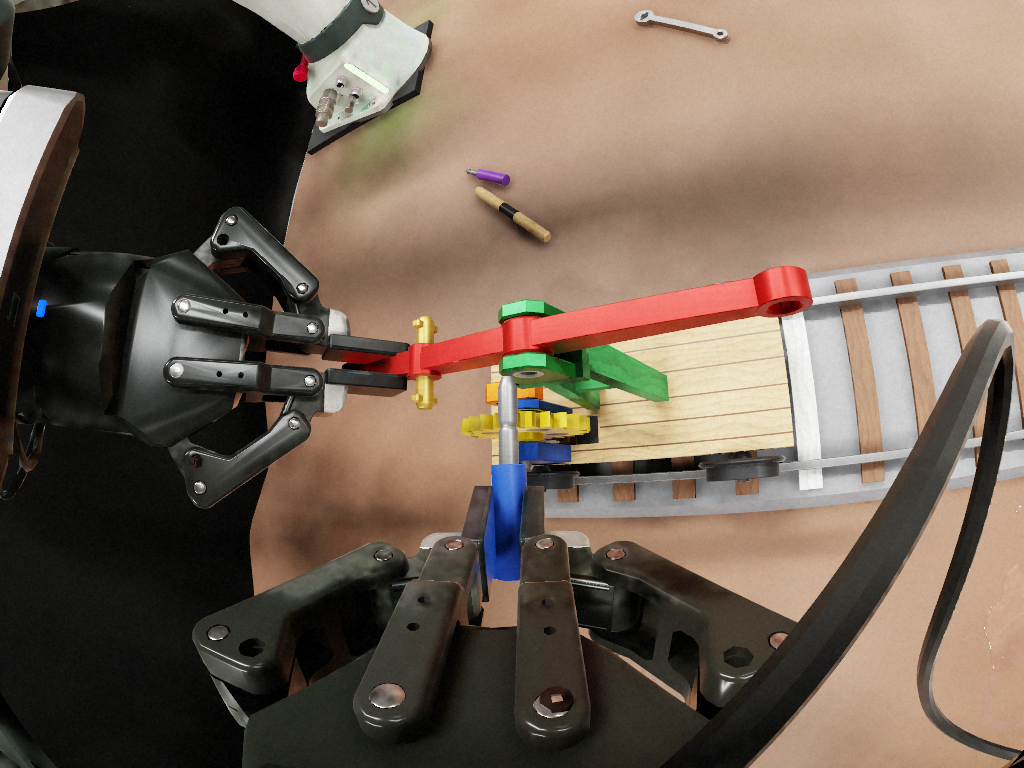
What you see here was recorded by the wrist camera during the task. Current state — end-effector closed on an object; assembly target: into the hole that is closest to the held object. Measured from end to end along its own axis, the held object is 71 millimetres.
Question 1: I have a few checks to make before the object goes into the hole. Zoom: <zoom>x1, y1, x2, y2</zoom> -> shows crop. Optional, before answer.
<zoom>440, 320, 580, 460</zoom>
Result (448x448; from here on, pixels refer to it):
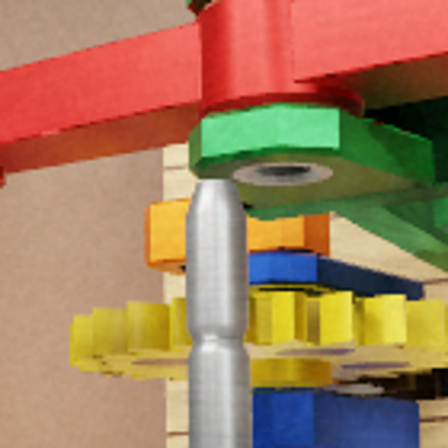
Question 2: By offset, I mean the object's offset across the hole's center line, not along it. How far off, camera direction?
8.5 mm too close to the camera.
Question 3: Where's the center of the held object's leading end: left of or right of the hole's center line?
Left
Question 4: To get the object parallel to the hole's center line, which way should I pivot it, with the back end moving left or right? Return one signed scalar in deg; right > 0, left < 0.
0
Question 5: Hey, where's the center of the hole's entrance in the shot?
(282, 173)
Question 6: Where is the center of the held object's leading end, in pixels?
(215, 183)
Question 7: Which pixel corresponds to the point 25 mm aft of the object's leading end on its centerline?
(219, 405)
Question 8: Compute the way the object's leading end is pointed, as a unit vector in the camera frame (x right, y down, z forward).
[-0.02, -0.98, 0.21]
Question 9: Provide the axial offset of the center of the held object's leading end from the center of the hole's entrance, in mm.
3.0 mm
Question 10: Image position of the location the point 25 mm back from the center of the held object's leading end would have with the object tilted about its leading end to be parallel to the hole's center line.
(220, 405)
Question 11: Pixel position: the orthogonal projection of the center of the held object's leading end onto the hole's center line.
(283, 197)
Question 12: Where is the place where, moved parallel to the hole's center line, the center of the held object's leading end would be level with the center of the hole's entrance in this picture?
(215, 158)
